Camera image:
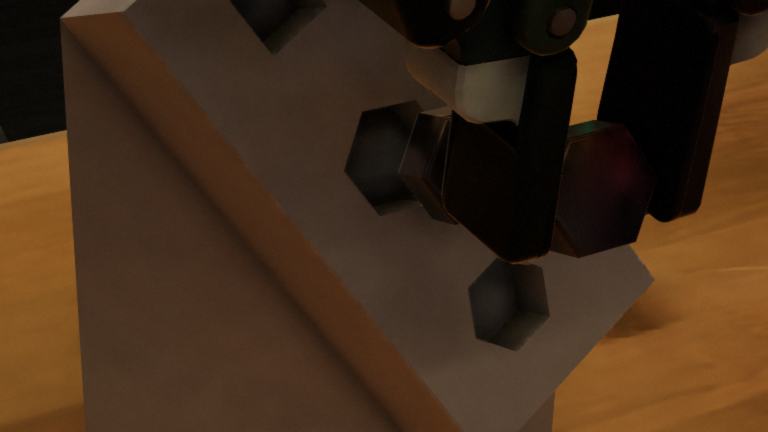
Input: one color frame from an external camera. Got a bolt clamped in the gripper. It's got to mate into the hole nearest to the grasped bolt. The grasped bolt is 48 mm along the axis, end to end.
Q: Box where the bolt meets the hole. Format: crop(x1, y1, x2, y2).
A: crop(340, 0, 740, 400)
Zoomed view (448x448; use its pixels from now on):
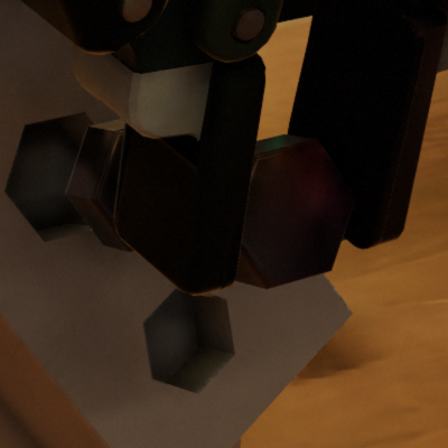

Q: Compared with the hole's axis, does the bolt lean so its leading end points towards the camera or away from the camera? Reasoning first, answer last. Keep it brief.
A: If it were straight, the bolt would be seen about 30° from end-on
It's seen about 32° from end-on
Its rear end leans 32 - 30 = 2° away from the camera, so its leading end points towards the camera
=> Towards

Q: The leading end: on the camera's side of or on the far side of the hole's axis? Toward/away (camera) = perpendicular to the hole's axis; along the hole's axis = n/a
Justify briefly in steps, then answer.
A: Leading end at (120, 177), hole at (64, 176)
Gap along the axis ≈ 18.2 mm
Pushed straight in, it lands at (68, 174)
Its miss has a component of 3.2 px away from the camera
Scale that way ≈ 5.14 px/mm
Offset = 3.2 / 5.14 = 0.6 mm
=> Far side

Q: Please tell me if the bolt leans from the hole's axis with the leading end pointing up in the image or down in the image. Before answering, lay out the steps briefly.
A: Leading end at (120, 177)
30 mm back along its center line: (224, 199)
If it were straight, that would be at (219, 184)
The difference has a component of 14.7 px down in the image
At about 6.63 px/mm, that's 14.7 / 6.63 = 2.2 mm
Its rear end leans asin(2.2 / 30) = 4° that way, so its leading end points up in the image
=> Up

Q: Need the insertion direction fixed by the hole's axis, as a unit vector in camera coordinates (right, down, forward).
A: [-0.47, -0.06, 0.88]

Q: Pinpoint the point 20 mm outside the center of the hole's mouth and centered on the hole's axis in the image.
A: (122, 181)

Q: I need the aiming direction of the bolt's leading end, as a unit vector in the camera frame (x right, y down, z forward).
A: [-0.49, -0.14, 0.86]
